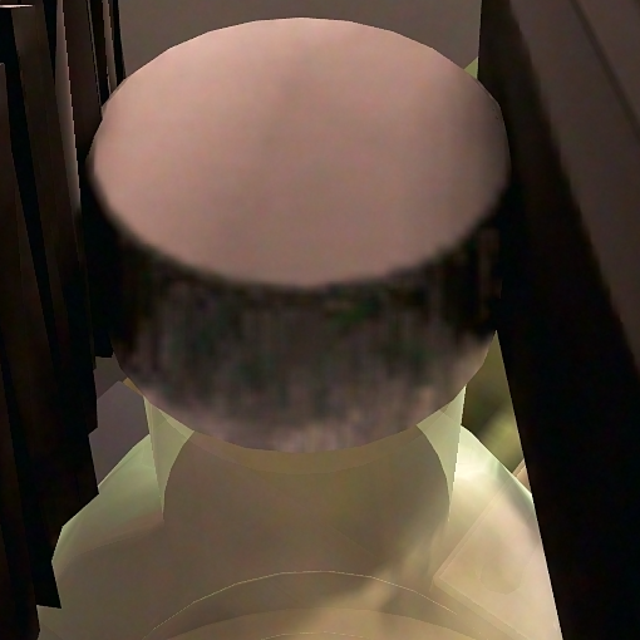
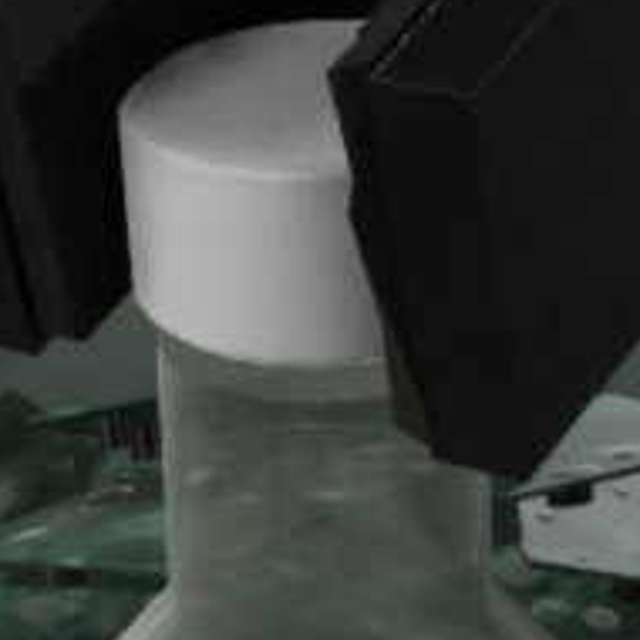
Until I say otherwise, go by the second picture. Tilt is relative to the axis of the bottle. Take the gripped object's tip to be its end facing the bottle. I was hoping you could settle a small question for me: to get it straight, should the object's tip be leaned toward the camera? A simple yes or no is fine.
Yes
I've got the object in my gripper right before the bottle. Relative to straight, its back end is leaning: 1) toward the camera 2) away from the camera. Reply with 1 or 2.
1
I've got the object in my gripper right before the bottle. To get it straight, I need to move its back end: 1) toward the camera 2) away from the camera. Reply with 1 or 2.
2
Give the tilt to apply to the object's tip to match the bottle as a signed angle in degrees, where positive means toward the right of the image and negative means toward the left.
-1.6°
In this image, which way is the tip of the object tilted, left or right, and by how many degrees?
Right, 1.6 degrees
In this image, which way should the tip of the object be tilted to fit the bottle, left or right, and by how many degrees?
Left, 1.6 degrees
